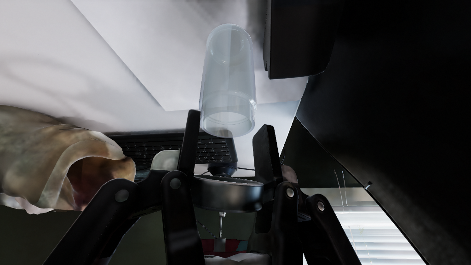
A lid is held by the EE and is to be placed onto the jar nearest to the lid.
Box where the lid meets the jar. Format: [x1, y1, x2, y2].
[140, 50, 320, 230]
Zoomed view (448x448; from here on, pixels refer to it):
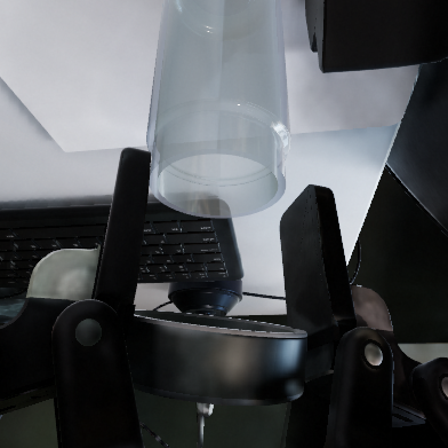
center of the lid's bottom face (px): [214, 320]
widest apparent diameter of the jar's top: 137 px
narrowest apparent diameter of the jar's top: 70 px
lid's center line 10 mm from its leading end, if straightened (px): [213, 364]

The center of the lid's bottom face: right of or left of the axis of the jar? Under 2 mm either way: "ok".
ok

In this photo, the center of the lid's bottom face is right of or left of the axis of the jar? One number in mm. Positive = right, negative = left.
0
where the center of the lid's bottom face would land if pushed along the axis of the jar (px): [217, 187]
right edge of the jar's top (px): [285, 190]

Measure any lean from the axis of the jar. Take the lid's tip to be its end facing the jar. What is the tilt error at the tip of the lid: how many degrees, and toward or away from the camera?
16° toward the camera
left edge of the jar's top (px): [148, 187]
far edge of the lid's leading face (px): [216, 316]
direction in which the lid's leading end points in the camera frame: [0.11, -0.97, 0.21]
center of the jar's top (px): [217, 188]
